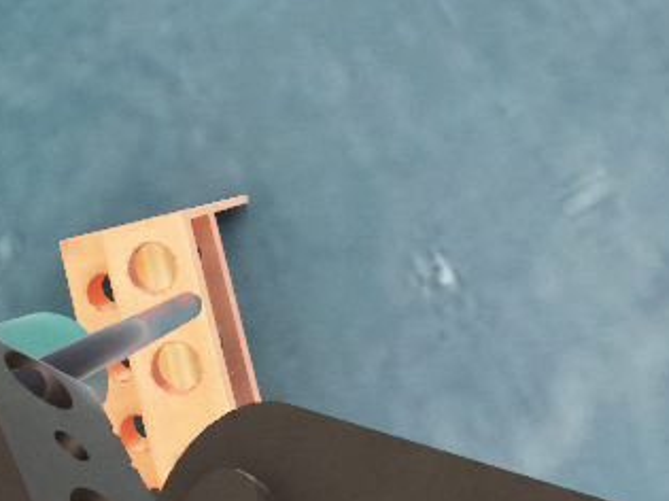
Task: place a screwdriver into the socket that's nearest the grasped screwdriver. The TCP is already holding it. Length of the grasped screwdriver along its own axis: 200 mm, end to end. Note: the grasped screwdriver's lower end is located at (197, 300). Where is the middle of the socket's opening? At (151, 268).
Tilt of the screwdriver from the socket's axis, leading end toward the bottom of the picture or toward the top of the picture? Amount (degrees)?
1° down
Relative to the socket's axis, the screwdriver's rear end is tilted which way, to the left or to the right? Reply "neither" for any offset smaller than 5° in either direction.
neither
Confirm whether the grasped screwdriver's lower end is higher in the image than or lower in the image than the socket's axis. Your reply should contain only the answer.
lower
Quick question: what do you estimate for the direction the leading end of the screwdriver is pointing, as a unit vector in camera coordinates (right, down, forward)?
[0.26, 0.11, 0.96]
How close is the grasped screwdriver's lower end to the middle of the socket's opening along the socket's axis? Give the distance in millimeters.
38.6 mm
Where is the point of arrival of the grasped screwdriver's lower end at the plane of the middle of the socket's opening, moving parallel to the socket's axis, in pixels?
(229, 280)
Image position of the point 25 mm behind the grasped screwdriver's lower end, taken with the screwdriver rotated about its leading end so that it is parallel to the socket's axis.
(171, 317)
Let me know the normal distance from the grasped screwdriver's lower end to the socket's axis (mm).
20.0
